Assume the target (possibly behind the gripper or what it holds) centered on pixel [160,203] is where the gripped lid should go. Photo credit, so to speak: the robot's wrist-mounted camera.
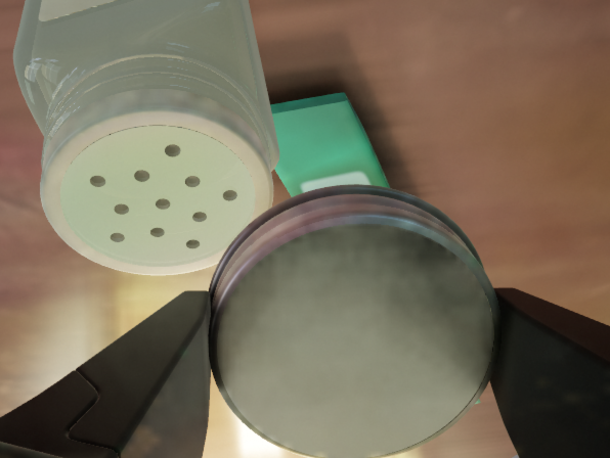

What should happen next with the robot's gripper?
Swing the gripped lid's tail end 4° right and 26° farther from the camera, pivoting on its leading end. Shift the gripped lid 28 mm left and 11 mm closer to the camera. Then push it straight on.
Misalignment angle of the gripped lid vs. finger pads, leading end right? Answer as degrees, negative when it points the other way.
1
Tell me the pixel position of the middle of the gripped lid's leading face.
(345, 315)
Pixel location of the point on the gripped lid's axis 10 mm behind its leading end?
(352, 349)
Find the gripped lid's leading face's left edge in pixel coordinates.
(207, 329)
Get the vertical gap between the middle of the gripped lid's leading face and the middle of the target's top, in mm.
20 mm
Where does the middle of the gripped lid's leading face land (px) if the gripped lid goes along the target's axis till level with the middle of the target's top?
(323, 225)
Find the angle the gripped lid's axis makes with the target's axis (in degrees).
26°
